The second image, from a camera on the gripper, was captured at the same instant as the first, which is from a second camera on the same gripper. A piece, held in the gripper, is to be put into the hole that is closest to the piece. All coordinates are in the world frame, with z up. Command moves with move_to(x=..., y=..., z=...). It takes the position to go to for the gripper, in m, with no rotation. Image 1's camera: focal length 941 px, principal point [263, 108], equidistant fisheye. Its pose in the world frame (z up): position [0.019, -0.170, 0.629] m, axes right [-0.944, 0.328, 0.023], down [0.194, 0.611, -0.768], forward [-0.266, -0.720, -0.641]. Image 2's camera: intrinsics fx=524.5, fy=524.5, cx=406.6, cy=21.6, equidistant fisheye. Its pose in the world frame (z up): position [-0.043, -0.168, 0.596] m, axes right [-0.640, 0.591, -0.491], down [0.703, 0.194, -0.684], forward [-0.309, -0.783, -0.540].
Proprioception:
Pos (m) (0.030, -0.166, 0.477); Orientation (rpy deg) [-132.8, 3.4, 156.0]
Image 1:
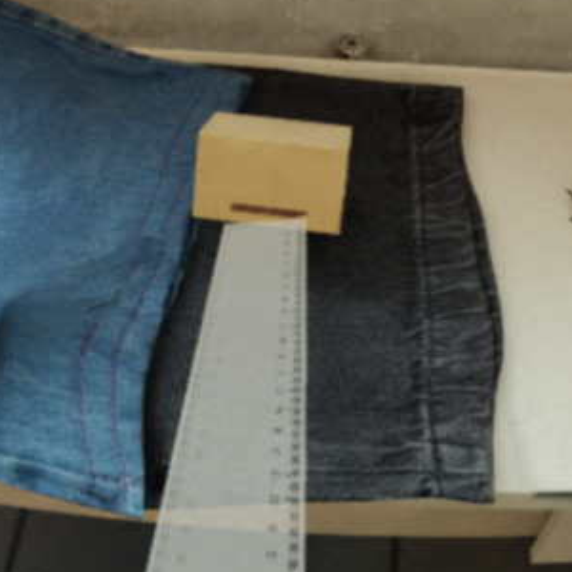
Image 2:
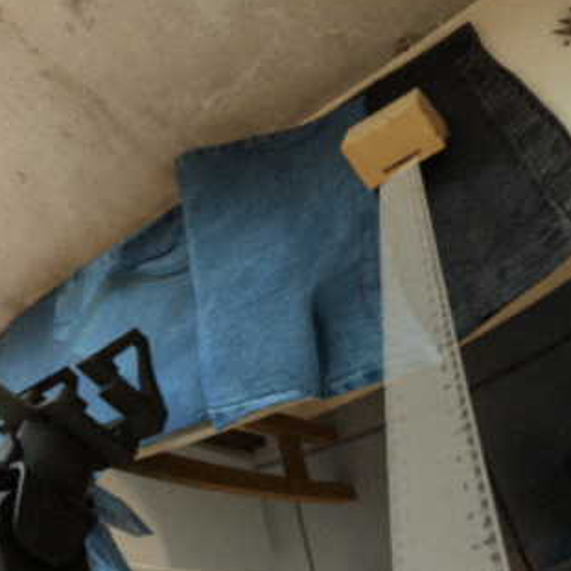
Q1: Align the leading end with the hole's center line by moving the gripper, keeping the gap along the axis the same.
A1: move_to(x=0.033, y=-0.164, z=0.472)
